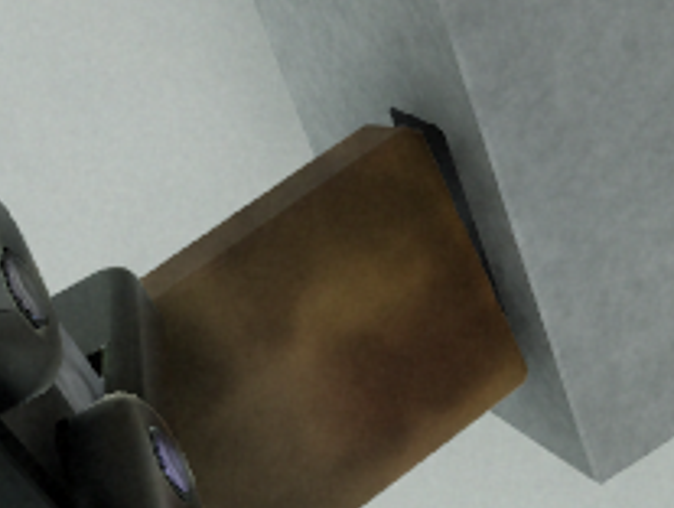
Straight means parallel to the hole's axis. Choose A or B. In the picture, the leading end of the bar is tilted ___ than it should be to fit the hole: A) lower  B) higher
B

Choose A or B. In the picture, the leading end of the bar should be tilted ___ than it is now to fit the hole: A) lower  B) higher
A

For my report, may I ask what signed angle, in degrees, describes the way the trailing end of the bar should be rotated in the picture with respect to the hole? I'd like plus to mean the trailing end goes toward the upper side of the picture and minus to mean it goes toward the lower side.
+4°

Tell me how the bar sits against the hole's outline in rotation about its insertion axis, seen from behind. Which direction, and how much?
Counterclockwise, 9 degrees

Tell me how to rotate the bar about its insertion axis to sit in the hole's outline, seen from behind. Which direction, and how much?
Clockwise, 9 degrees

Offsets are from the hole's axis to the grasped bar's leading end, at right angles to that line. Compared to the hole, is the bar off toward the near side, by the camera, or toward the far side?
Toward the near side, 4.5 mm.

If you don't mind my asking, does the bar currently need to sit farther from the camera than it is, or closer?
farther

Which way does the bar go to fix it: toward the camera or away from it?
Away from the camera, 4.5 mm.

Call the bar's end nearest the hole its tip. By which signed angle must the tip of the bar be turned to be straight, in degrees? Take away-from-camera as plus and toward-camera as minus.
-6°

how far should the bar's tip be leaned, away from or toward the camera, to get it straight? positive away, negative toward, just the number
-6°
